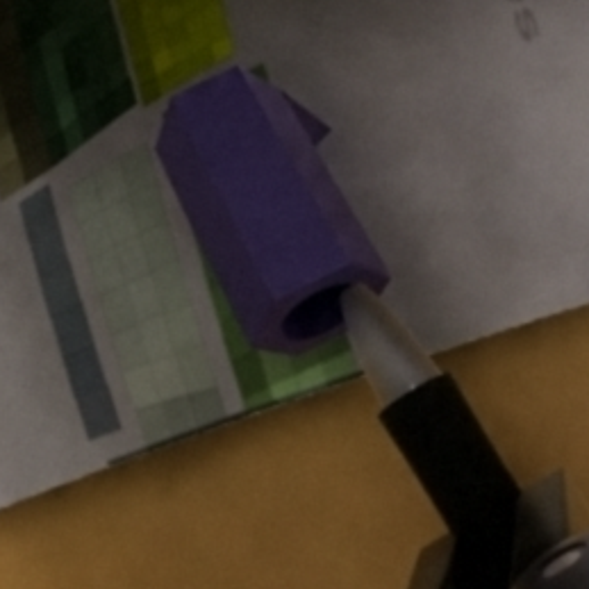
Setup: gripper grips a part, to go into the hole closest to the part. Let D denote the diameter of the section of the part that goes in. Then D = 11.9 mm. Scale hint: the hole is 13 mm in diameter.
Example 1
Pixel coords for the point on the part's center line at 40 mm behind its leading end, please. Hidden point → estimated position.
(502, 538)

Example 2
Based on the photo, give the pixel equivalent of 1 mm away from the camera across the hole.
3.1

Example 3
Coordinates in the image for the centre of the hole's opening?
(322, 312)

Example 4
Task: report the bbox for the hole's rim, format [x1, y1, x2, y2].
[280, 283, 362, 340]

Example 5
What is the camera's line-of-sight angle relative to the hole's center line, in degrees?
64°

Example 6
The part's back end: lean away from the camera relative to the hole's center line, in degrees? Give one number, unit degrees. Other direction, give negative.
14

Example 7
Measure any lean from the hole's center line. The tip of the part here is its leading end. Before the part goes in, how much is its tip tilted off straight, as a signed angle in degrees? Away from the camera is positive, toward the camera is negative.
-14°

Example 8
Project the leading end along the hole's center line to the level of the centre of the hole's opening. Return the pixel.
(345, 281)

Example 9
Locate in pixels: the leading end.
(350, 289)

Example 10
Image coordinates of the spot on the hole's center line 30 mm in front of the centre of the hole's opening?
(421, 491)

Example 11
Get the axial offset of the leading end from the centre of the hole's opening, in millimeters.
1.3 mm

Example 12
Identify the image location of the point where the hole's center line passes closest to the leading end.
(325, 320)

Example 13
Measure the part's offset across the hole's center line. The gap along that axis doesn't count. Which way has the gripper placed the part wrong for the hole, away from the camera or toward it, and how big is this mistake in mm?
Toward the camera, 4.8 mm.

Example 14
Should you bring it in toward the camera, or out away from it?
Out away from it

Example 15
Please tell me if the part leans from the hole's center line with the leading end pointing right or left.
Left

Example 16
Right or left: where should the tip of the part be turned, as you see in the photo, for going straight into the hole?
right

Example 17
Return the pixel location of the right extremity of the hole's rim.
(361, 290)

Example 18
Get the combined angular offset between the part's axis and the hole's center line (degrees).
14°
